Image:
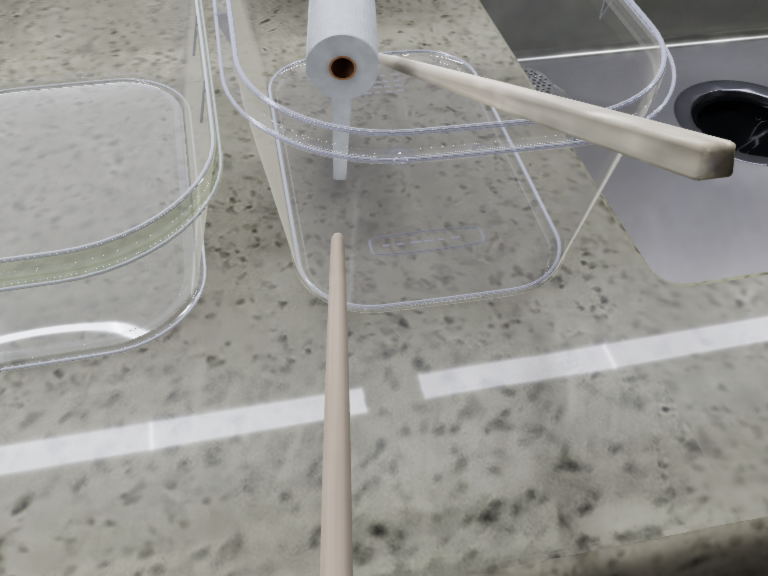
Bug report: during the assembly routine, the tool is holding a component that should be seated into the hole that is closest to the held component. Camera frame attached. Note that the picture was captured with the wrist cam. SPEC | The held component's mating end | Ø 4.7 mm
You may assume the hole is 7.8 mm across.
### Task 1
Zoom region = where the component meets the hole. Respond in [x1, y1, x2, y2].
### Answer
[190, 0, 610, 420]
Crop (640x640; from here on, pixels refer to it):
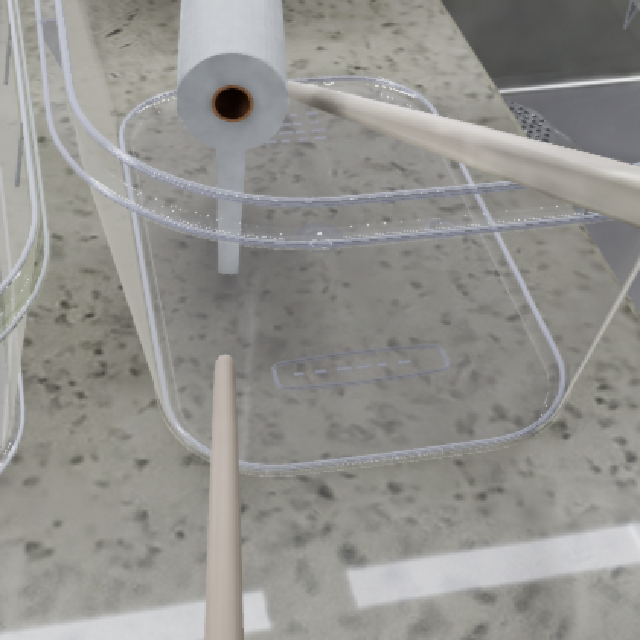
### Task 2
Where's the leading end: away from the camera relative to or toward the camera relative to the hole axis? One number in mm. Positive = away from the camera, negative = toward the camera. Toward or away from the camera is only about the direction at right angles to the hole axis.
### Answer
-2
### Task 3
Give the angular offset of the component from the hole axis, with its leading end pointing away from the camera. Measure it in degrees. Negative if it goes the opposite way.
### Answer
+1
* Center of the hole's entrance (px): [232, 103]
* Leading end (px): [225, 358]
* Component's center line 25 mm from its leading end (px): [224, 465]
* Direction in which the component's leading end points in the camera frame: [-0.04, -0.72, 0.69]
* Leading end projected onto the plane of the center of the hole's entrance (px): [225, 94]
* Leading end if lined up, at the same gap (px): [234, 367]
